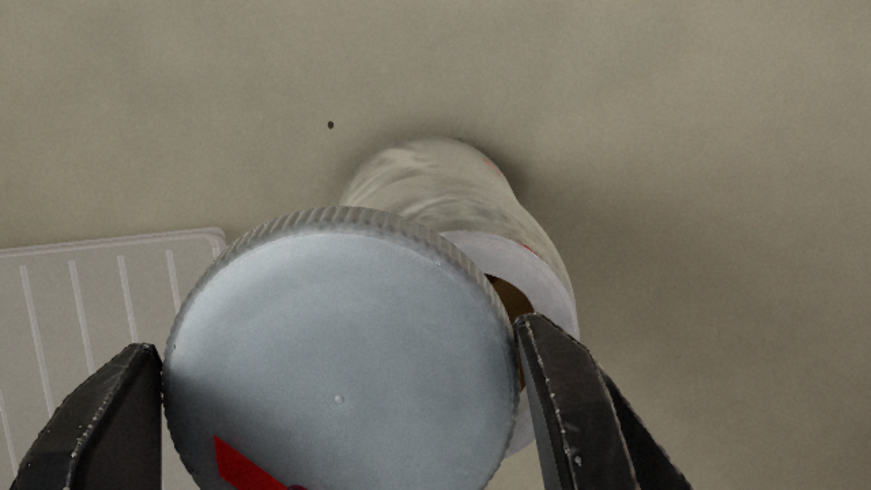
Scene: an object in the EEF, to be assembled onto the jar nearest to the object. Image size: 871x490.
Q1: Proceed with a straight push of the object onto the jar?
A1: No. Tilt the object's rear end 4 deg right, pivoting on its leading end. Shift the object 18.6 mm right and 12.0 mm farther from the camera. Then guide it straight on.
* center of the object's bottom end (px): (345, 373)
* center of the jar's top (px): (459, 360)
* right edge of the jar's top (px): (580, 347)
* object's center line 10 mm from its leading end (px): (338, 400)
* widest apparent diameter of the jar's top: 241 px
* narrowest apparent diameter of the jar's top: 225 px
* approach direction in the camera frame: [-0.06, -0.24, 0.97]
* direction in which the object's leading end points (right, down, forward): [0.01, -0.25, 0.97]
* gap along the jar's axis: 32.4 mm
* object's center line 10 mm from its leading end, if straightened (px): (344, 400)
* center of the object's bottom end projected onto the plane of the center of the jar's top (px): (350, 307)
